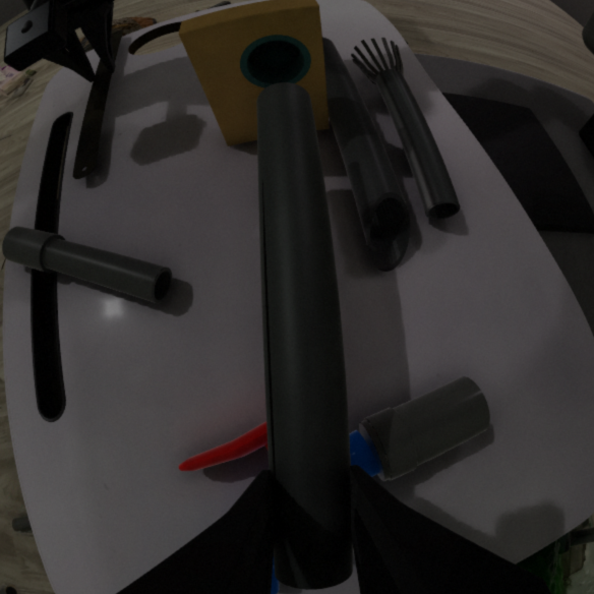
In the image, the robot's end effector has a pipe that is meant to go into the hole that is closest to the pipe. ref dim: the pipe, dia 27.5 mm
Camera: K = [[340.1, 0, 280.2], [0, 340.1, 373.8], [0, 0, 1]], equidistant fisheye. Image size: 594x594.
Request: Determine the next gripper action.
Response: Tilt the pipe's back end 3° right, pivoting on its leading end. Shift the pipe 7.5 mm closer to the camera. Then push it straight in.
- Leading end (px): [283, 102]
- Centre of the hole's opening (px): [275, 63]
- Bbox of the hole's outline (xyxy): [246, 40, 304, 83]
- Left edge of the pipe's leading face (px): [257, 106]
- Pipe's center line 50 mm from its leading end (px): [290, 168]
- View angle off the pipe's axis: 37°
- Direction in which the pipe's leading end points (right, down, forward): [-0.05, -0.99, 0.13]
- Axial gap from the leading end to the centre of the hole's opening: 32.4 mm
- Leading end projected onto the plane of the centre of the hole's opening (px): [277, 73]
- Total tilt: 3°
